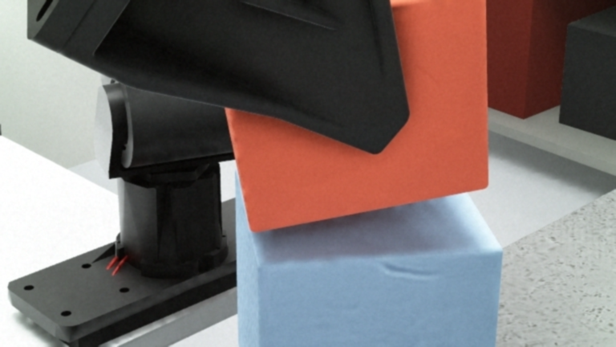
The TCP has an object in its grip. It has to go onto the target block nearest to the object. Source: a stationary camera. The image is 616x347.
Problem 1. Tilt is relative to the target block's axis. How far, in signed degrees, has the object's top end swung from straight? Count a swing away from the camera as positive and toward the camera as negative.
-15°
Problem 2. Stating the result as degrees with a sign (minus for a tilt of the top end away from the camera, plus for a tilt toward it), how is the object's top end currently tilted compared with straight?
+15°
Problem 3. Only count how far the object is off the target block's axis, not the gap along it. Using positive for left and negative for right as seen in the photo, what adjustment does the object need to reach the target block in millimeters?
-3.3 mm
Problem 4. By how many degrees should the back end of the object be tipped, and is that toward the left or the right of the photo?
5°, toward the right.
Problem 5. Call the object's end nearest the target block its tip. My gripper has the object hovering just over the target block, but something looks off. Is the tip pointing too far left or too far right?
Too far right.
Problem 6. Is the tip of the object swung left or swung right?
It's swung right.
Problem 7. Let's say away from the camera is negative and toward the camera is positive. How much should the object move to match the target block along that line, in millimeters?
+4.6 mm
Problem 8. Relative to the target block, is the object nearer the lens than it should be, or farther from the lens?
Farther
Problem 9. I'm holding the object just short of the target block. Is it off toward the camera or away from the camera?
It's off away from the camera.
